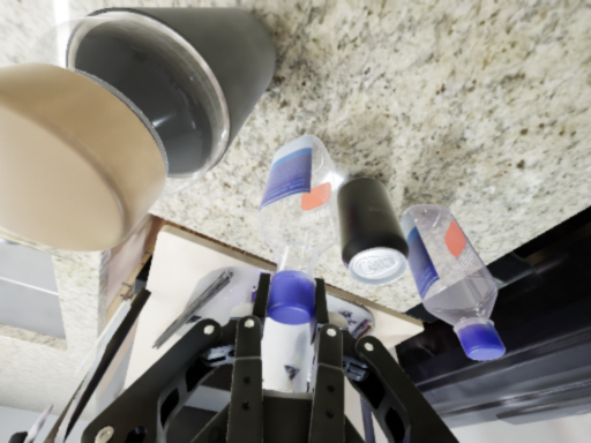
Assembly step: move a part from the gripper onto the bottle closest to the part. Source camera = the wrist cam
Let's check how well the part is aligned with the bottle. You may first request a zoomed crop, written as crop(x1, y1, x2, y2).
crop(240, 220, 360, 340)
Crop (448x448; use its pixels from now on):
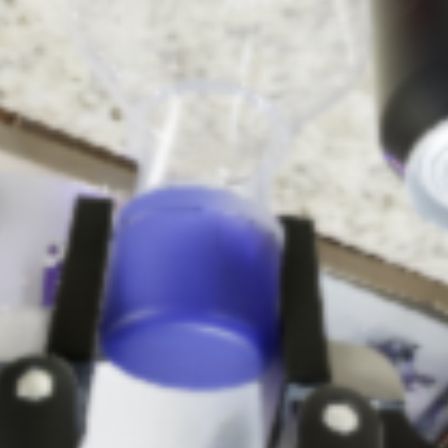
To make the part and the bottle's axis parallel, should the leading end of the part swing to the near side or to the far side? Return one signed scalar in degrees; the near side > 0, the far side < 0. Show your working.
If it were straight, the part would be seen about 55° from end-on
It's seen about 60° from end-on
Its back end leans 60 - 55 = 5° to the far side, so its leading end points to the near side
Final answer: -5
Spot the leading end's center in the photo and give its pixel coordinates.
(199, 232)
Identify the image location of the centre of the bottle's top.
(201, 219)
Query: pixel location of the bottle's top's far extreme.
(197, 259)
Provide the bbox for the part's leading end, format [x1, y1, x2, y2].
[114, 185, 284, 274]
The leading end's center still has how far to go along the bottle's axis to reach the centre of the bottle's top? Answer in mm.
3.4 mm
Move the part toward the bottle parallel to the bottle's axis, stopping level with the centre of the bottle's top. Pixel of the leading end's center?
(200, 217)
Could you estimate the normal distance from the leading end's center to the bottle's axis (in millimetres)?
0.7
